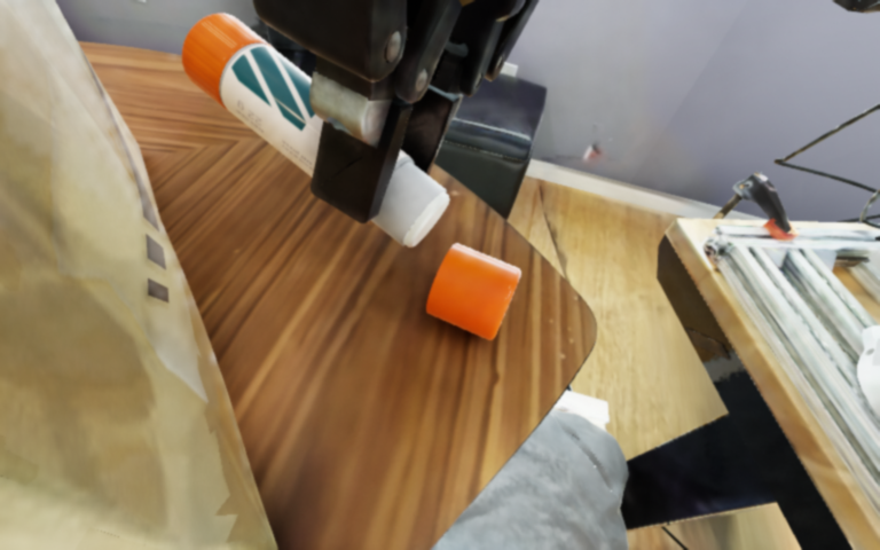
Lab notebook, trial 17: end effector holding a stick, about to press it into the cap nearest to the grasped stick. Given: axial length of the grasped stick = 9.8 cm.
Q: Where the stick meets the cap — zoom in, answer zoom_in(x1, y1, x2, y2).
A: zoom_in(220, 40, 620, 440)
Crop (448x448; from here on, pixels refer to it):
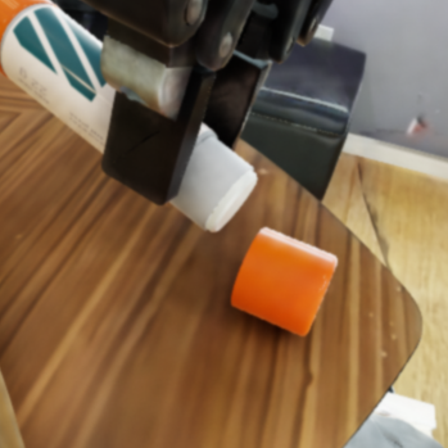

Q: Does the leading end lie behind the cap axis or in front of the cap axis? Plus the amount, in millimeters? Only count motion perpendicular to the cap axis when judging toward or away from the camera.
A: Unclear from this view: somewhere between 8.0 mm in front and 3.0 mm behind. A closer look or another angle would help.

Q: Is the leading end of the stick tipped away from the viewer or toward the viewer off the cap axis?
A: Away

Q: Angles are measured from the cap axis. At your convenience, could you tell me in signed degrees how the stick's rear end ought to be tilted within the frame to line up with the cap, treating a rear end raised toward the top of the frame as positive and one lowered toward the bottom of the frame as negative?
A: -16°

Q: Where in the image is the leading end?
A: (237, 205)

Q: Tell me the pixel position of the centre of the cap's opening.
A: (249, 266)

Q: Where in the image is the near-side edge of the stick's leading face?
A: (232, 203)

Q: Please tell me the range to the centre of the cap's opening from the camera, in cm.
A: 13.7 cm

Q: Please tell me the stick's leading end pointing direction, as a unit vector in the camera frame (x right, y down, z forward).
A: [0.78, 0.62, -0.02]

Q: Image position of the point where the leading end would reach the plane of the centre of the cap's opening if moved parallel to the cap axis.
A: (265, 217)
